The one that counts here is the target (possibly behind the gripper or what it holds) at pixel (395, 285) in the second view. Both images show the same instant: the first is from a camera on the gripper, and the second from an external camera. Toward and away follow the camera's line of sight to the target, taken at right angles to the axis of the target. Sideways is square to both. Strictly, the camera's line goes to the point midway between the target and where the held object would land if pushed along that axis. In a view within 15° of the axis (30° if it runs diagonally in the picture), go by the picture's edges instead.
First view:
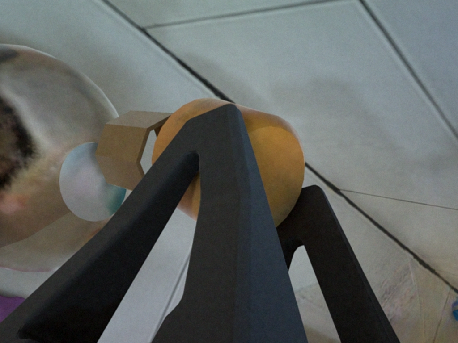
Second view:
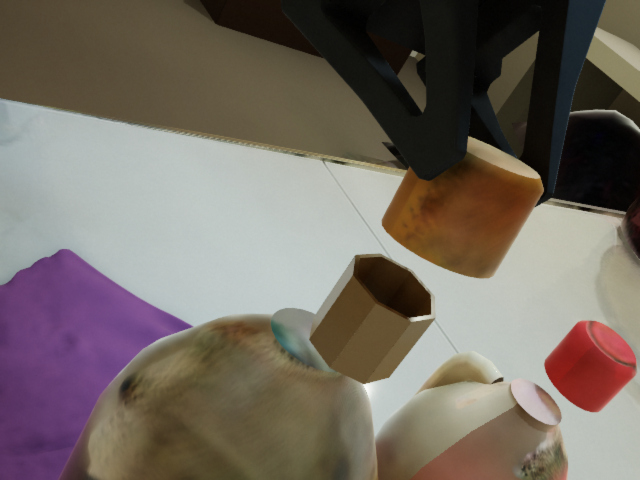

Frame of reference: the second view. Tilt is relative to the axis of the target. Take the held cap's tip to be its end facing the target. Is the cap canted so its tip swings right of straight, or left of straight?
Right
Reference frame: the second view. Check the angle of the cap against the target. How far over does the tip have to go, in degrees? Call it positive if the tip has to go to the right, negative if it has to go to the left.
-9°
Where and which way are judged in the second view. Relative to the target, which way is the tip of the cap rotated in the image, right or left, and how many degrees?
Right, 9 degrees
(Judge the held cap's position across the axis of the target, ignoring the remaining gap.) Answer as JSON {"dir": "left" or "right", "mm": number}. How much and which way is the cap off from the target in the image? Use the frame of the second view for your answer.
{"dir": "right", "mm": 3.0}
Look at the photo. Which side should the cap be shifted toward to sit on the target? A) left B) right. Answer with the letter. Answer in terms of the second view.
A
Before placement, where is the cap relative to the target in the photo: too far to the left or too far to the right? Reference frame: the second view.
It's too far to the right.
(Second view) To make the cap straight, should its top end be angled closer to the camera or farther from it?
It should be angled closer to the camera.
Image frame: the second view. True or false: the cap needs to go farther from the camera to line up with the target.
False
